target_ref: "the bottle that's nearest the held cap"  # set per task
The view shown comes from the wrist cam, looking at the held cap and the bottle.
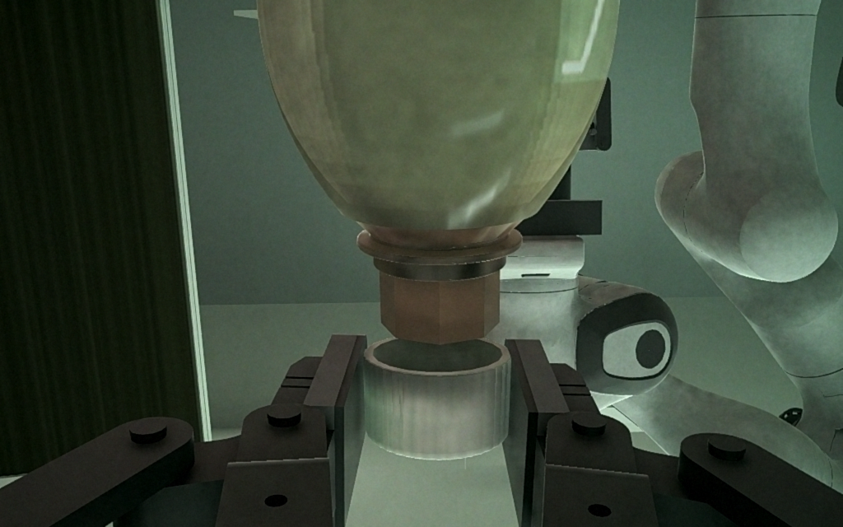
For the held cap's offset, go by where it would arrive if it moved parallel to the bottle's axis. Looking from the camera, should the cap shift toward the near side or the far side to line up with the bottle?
Far side

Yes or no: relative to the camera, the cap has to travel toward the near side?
No

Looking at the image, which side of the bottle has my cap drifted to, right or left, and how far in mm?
Left, 0.6 mm

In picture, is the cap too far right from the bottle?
No

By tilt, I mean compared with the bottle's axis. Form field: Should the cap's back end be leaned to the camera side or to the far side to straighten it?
The back end should be leaned 6° to the far side.

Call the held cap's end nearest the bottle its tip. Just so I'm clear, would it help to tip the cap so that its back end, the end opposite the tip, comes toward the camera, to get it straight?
No

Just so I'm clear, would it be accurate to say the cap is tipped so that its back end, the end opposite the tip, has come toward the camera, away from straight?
Yes
